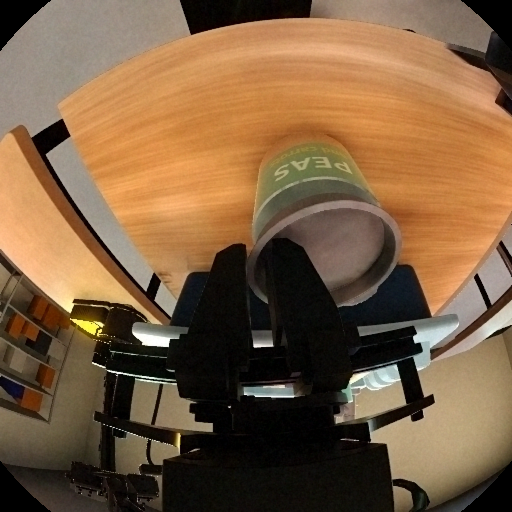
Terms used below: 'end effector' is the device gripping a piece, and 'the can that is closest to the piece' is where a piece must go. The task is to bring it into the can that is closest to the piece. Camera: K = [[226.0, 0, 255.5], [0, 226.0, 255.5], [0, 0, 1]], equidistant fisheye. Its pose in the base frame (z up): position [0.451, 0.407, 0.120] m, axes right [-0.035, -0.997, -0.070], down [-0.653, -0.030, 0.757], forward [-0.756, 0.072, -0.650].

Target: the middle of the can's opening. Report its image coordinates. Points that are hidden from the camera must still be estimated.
(319, 236)
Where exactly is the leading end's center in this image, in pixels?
(322, 252)
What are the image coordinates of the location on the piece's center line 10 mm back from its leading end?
(328, 269)
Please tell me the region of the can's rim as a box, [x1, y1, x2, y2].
[254, 179, 382, 274]
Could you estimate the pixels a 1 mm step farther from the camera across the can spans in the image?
1.5
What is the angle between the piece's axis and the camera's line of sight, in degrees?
48
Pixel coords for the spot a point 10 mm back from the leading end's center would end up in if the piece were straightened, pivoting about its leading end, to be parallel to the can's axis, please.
(325, 270)
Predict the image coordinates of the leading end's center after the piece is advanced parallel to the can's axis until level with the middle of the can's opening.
(320, 236)
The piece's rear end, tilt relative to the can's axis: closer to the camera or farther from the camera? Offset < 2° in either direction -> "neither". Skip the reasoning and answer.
neither
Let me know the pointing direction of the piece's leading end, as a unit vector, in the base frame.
[-0.05, 0.11, -0.99]
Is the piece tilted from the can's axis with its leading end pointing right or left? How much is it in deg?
7° left
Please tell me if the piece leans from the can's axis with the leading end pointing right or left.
Left
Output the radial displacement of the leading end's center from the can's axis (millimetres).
0
